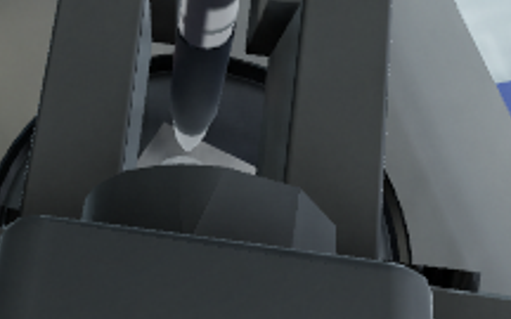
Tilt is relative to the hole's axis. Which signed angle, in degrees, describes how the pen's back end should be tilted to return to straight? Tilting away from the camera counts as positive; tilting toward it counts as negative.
+7.4°
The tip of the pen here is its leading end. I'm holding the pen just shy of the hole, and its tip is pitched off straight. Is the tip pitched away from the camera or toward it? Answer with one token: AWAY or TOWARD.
AWAY
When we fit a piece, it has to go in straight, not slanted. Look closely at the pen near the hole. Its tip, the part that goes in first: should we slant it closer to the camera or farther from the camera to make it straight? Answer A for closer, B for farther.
A
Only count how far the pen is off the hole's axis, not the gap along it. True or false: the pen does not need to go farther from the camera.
True
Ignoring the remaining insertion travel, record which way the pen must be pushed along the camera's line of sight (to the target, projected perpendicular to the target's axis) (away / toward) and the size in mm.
Toward, 6 mm
